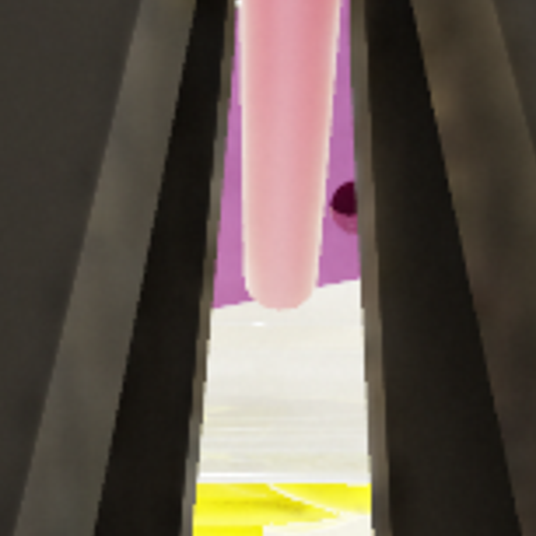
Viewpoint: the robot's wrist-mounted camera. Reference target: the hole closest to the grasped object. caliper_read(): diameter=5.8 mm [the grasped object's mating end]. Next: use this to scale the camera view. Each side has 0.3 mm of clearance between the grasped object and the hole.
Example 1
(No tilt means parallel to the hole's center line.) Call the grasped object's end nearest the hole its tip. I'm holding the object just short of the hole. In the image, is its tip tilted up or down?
Down

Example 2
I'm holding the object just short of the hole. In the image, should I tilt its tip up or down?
Up

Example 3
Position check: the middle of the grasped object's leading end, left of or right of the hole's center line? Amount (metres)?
left, 0.0097 m

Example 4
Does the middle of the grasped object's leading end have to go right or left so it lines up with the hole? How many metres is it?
right, 0.0097 m

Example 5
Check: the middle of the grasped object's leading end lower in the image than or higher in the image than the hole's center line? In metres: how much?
higher, 0.0025 m

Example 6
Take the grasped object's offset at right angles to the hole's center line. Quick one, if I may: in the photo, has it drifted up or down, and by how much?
Up, 2.5 mm

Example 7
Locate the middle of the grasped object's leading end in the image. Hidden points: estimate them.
(280, 281)

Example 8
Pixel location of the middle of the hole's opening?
(357, 207)

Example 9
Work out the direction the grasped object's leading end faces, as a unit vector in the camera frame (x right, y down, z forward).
[-0.04, 0.56, 0.83]

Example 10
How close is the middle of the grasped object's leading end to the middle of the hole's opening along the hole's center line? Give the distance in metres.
Unclear when looking along the axis: probably 0.0630 to 0.0860 m. A look from the side would help.

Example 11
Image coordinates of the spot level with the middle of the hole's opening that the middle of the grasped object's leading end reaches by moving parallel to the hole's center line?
(274, 185)

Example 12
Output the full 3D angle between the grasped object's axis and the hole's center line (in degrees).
33°
